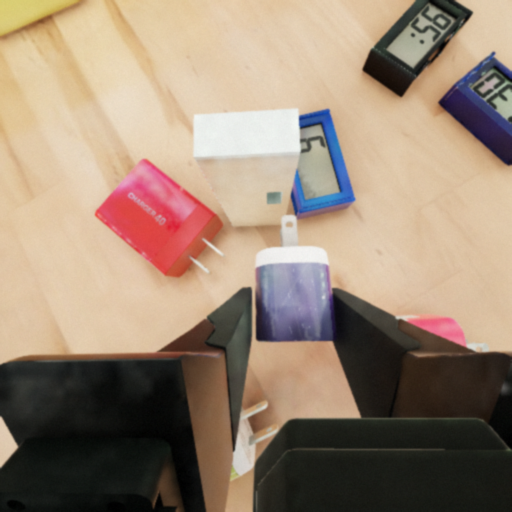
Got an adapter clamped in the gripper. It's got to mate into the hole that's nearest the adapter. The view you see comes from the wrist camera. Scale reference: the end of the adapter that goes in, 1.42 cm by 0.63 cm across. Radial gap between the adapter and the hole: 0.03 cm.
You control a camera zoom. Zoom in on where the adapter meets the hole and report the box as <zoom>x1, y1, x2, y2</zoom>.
<zoom>190, 190, 360, 360</zoom>
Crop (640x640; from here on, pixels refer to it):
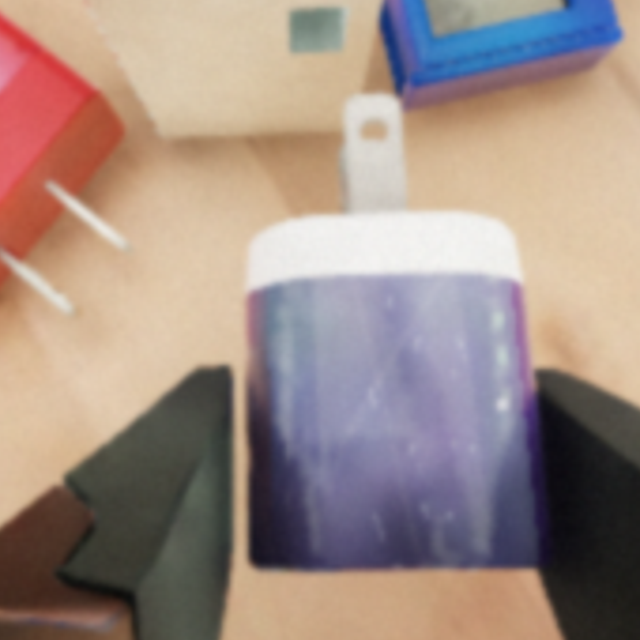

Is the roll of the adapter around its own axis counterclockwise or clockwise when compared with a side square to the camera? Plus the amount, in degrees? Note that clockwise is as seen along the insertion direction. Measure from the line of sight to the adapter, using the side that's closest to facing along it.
Clockwise, 6°

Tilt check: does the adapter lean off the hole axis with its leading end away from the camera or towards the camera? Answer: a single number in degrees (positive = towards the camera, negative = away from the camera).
-10

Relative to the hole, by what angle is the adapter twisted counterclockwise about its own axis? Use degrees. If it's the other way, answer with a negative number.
-1

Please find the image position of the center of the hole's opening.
[317, 31]

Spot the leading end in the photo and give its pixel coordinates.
[366, 120]

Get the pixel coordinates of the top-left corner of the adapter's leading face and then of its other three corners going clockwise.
[344, 93], [398, 91], [386, 143], [338, 144]

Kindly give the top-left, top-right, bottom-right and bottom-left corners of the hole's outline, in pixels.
[288, 9], [349, 6], [343, 51], [289, 53]

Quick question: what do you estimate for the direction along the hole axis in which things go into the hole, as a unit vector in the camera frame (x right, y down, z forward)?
[-0.03, -0.99, 0.14]

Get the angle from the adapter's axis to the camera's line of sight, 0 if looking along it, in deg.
65°

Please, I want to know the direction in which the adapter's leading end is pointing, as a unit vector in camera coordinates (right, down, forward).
[-0.01, -0.95, 0.30]

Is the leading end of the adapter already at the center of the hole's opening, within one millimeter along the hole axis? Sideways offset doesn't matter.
No

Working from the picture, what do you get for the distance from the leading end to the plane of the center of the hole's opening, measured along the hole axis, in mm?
10.9 mm

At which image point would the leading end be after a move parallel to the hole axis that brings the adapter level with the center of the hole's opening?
[362, 33]

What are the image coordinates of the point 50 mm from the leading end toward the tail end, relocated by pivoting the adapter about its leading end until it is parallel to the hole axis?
[386, 549]
